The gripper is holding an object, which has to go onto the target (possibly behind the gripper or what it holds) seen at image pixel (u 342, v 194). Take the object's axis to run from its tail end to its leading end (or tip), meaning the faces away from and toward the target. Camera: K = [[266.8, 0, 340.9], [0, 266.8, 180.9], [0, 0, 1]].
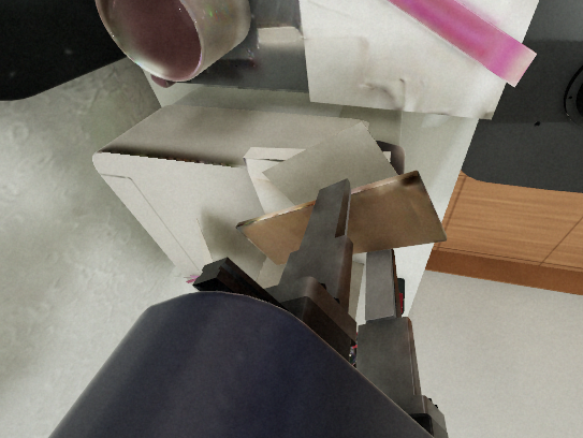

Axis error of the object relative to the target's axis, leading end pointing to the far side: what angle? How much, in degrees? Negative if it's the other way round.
3
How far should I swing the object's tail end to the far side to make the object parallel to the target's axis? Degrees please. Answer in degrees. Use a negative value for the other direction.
3
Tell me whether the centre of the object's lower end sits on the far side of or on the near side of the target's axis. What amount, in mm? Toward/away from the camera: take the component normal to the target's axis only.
near side, 10 mm
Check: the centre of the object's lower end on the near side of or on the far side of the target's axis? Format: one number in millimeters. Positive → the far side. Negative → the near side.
-10
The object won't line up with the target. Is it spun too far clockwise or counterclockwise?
It's spun 5° too far clockwise.
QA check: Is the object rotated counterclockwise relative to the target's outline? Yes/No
No
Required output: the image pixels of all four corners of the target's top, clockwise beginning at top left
(261, 172), (361, 120), (425, 216), (330, 241)
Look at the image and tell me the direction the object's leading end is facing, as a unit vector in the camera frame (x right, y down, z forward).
[0.20, -0.61, 0.76]
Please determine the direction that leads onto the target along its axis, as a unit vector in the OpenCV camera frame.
[0.19, -0.66, 0.72]
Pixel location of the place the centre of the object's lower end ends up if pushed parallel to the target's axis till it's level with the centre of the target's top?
(343, 185)
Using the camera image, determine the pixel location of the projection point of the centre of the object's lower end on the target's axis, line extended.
(331, 235)
